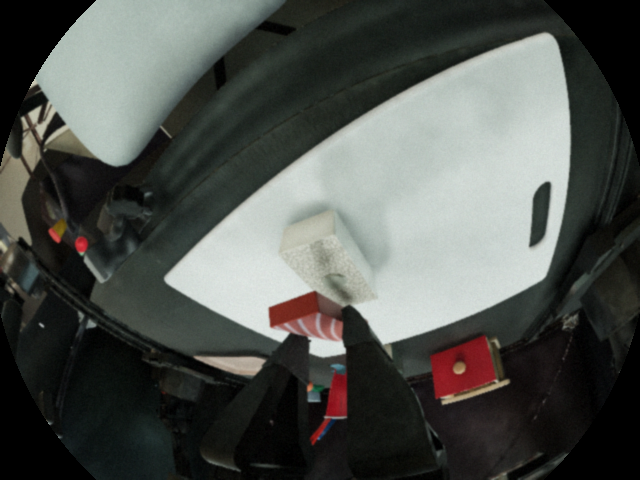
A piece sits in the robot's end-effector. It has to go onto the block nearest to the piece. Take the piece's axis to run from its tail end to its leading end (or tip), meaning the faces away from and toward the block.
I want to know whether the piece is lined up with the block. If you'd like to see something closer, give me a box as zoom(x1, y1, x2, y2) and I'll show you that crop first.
zoom(230, 210, 400, 380)
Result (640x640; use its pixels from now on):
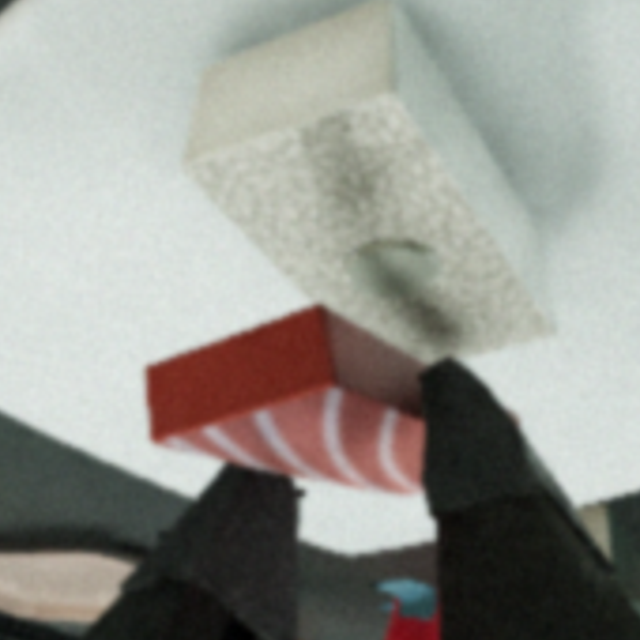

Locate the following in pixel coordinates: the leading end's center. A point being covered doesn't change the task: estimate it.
(369, 398)

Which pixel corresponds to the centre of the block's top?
(392, 274)

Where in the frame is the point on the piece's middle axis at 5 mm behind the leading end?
(376, 430)

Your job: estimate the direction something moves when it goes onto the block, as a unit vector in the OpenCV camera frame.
[0.02, -0.71, 0.70]

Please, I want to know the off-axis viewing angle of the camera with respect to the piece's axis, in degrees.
74°

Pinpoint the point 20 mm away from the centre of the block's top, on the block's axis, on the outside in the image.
(394, 386)

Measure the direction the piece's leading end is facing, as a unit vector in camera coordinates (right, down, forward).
[-0.18, -0.79, 0.58]

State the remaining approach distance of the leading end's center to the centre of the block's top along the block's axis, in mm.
21.5 mm

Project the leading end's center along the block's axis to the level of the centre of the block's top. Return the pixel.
(370, 277)

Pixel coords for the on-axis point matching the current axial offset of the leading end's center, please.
(394, 395)

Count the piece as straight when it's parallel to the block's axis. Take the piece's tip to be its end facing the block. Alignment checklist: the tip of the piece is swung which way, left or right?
left

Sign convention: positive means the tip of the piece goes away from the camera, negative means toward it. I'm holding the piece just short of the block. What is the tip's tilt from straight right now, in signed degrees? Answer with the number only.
-9
